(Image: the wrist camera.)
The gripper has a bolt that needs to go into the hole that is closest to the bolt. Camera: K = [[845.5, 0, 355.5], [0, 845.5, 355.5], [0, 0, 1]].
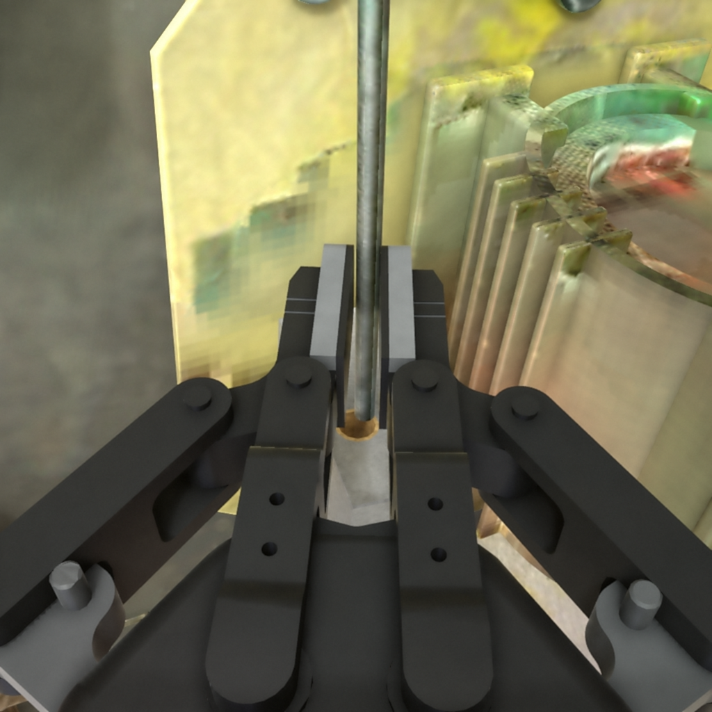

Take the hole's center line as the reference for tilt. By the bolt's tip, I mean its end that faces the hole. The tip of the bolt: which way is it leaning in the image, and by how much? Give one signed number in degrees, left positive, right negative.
-4°
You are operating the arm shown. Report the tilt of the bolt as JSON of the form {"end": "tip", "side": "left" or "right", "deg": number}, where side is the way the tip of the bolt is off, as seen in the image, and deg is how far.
{"end": "tip", "side": "right", "deg": 4}
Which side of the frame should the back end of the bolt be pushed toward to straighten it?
Right
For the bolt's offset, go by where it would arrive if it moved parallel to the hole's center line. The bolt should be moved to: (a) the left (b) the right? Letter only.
a
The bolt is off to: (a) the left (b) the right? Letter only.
b
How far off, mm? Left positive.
-1.8 mm
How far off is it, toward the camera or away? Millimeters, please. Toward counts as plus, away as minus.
-1.8 mm
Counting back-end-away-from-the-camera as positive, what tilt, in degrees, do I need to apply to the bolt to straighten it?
6 degrees
